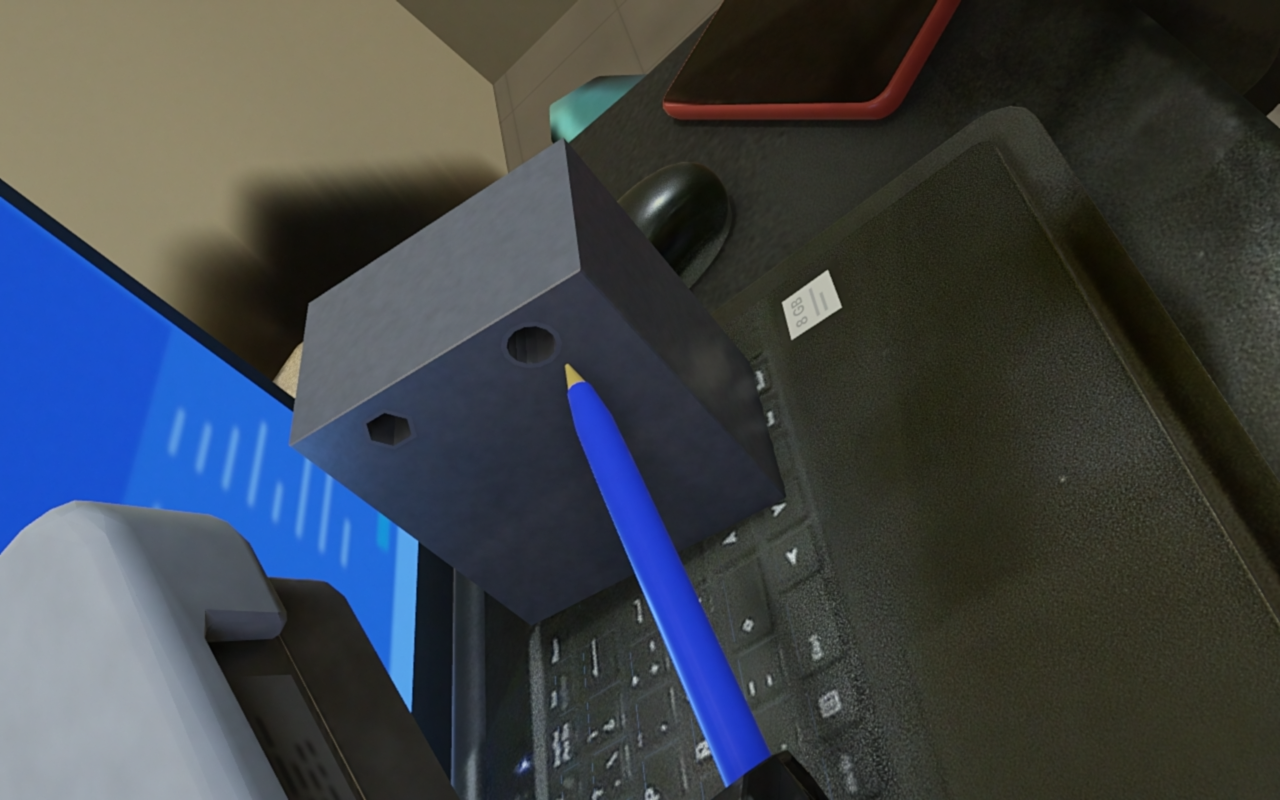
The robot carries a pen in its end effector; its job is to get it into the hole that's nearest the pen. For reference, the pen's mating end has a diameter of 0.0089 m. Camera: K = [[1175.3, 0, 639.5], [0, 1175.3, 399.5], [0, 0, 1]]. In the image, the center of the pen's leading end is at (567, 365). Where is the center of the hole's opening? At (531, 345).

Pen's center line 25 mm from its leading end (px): (597, 433)

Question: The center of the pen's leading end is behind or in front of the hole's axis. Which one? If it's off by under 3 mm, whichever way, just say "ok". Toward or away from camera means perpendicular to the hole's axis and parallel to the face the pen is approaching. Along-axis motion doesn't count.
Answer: ok

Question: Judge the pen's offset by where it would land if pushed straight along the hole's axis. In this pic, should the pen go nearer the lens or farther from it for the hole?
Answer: Farther
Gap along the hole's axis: 10.3 mm
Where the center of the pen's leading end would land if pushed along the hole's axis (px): (564, 337)
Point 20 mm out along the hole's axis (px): (535, 402)
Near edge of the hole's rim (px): (529, 326)

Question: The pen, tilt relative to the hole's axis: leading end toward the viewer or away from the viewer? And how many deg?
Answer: 4° away
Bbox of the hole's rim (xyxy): [506, 326, 555, 363]
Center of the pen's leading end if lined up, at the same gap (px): (533, 374)

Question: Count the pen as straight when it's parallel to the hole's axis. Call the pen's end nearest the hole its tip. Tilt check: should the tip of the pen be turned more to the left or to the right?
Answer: right

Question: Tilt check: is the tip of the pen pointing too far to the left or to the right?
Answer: left
